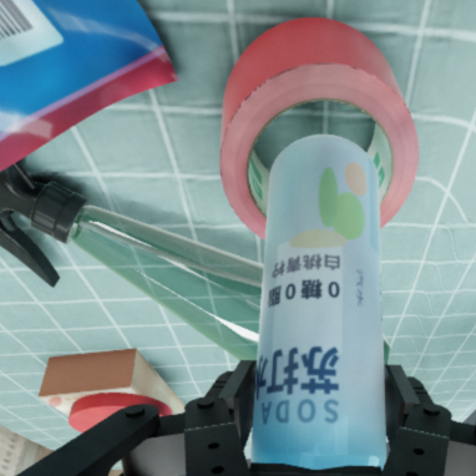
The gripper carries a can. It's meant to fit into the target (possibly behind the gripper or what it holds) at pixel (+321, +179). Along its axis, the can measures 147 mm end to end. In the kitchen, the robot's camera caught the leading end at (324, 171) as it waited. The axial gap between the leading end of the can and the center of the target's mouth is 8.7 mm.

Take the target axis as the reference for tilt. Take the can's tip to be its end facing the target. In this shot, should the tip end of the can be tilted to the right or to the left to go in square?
It should be tilted to the left.
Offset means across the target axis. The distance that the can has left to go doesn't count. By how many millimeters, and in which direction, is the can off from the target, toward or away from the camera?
10.1 mm toward the camera
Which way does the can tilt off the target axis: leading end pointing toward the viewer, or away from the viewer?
toward
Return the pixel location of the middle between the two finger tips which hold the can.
(320, 387)
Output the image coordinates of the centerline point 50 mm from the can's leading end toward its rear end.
(322, 263)
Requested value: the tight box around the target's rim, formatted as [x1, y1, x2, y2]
[248, 101, 391, 235]
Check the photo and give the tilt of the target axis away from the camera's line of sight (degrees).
34 degrees
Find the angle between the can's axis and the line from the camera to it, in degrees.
47 degrees
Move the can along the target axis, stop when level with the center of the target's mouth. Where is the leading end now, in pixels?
(322, 160)
